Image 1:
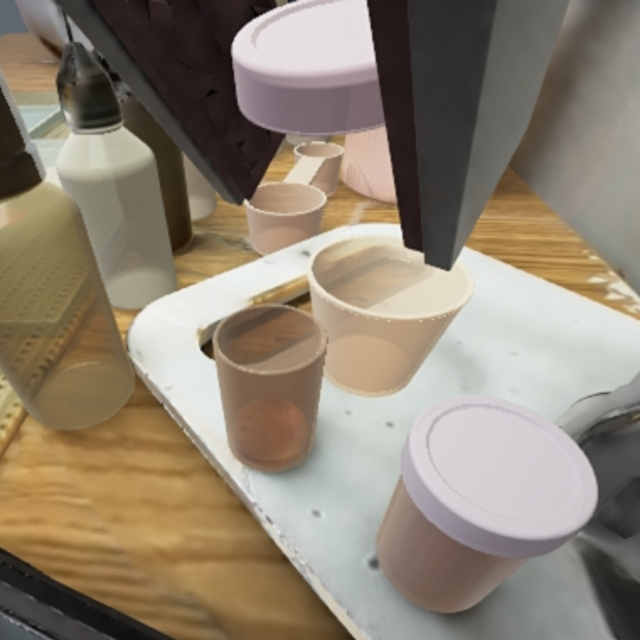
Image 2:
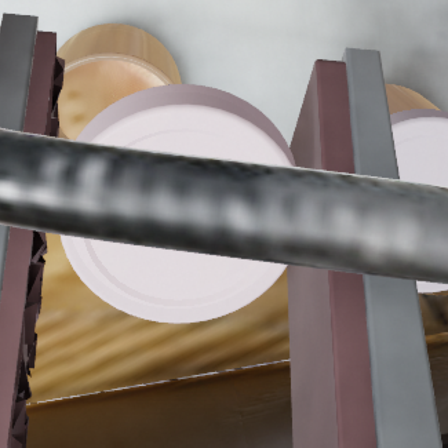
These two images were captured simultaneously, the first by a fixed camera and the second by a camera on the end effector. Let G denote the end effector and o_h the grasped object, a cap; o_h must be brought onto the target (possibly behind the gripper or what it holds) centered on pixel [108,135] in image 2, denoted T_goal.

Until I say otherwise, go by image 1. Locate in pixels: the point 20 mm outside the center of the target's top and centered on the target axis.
(270, 229)

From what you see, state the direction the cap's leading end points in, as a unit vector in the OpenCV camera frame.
[0.13, 0.54, 0.83]

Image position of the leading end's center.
(338, 87)

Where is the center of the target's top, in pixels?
(269, 335)

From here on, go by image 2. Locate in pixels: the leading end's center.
(179, 193)

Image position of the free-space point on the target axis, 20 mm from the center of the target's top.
(105, 175)

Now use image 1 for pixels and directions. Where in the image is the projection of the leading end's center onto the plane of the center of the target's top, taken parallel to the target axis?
(312, 340)

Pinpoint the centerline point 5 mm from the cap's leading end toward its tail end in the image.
(339, 31)

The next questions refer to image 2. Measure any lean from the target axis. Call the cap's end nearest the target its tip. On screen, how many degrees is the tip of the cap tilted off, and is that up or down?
11°, up

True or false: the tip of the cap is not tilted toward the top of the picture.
False

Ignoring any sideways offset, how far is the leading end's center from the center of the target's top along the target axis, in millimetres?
37 mm

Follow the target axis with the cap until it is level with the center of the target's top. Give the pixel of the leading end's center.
(167, 113)

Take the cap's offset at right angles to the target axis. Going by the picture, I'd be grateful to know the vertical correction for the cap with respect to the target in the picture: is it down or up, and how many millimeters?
Down, 3 mm
